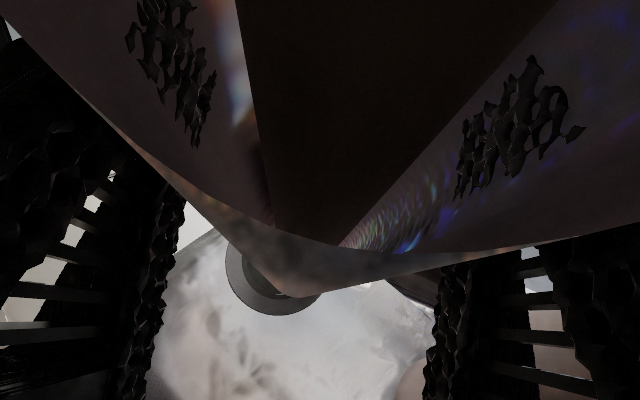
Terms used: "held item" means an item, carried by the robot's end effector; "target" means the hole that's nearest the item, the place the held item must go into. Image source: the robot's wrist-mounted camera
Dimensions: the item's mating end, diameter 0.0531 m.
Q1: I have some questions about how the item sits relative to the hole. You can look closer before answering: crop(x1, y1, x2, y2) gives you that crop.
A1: crop(210, 150, 420, 360)
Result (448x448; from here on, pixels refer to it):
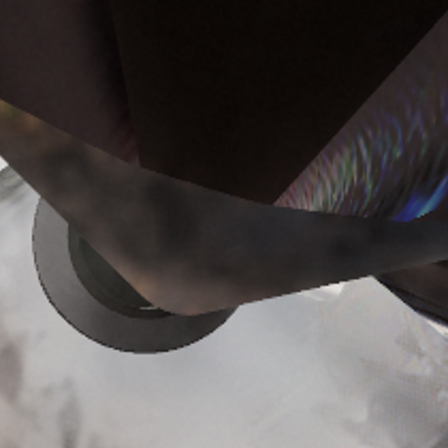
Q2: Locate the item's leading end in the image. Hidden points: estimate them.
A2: [190, 243]
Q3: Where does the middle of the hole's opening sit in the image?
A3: [150, 233]
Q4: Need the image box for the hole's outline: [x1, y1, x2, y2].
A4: [77, 161, 221, 308]
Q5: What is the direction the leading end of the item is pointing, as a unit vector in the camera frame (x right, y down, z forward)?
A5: [-0.09, 0.29, 0.95]
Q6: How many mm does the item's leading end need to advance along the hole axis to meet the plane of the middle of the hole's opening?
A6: Hard to tell from nearly end-on: about 0 to 25 mm. A look from the side would help.
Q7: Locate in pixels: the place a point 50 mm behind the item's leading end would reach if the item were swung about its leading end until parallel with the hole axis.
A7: [211, 232]
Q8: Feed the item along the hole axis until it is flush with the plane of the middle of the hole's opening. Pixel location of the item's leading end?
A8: [189, 243]
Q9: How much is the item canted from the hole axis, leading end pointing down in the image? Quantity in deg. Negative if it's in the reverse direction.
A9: 2
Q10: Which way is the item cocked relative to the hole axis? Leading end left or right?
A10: right
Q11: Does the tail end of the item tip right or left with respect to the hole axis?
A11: left
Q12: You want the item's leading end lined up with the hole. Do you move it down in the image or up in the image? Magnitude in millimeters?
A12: up, 4 mm
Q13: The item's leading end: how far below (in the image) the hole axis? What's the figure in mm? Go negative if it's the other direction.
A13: 4
